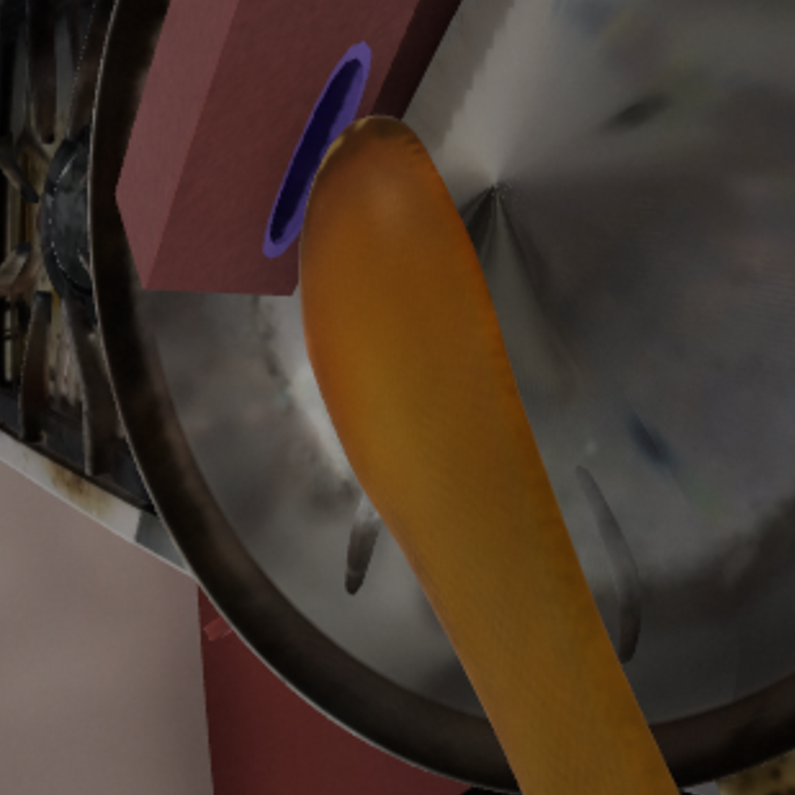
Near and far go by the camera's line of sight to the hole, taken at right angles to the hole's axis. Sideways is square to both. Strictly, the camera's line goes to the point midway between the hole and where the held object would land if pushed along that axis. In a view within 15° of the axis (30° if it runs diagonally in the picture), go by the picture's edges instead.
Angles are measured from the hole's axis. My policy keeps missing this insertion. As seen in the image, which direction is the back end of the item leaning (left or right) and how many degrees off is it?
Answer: Left, 5 degrees

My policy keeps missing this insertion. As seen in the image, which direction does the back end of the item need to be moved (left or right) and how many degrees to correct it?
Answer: Right, 5 degrees

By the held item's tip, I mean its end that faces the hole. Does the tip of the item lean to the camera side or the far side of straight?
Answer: It leans to the far side, by 9°.

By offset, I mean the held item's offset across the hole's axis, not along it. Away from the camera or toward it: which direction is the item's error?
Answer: Away from the camera.

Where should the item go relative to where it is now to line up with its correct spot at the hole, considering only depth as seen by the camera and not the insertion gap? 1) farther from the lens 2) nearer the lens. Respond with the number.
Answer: 2

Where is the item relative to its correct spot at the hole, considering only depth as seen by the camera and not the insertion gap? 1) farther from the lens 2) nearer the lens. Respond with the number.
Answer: 1
